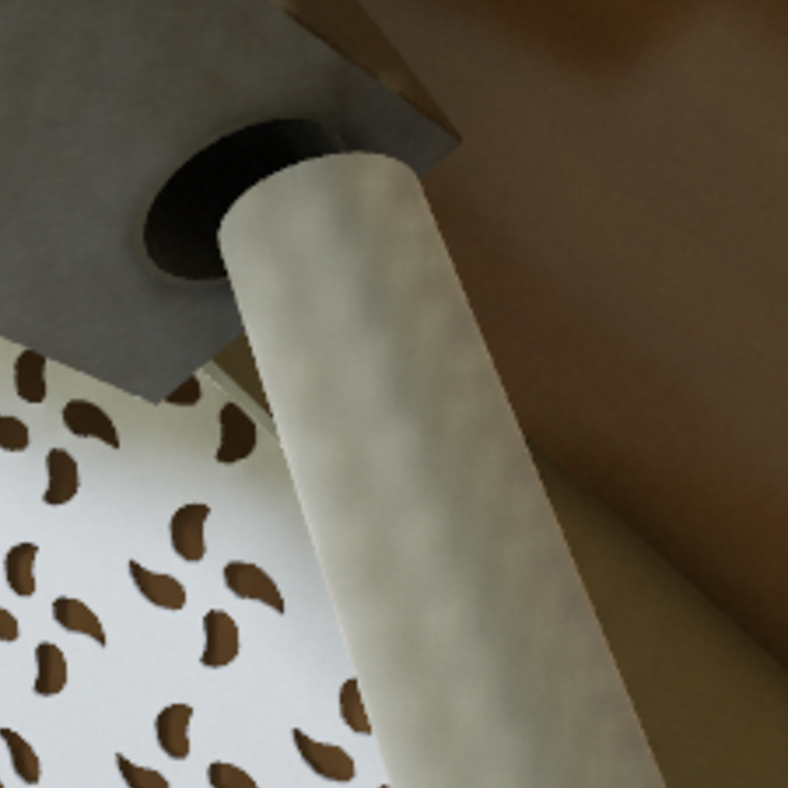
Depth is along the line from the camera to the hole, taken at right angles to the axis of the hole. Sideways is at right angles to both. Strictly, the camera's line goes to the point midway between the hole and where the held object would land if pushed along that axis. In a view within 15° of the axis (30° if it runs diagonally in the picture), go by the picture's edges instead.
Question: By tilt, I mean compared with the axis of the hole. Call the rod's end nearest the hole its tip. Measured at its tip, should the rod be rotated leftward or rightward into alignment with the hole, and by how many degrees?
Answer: Leftward, 12°
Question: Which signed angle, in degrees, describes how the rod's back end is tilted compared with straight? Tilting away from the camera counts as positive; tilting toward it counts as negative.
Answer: +2°
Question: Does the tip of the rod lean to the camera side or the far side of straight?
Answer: It leans to the camera side, by 2°.
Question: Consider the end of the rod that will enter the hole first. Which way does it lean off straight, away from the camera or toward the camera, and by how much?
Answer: Toward the camera, 2°
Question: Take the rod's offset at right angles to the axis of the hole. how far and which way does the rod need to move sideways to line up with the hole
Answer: 4.5 mm left
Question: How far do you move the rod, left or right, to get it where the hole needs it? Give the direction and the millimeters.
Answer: 4.5 mm left
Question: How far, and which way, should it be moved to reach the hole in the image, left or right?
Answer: 4.5 mm left
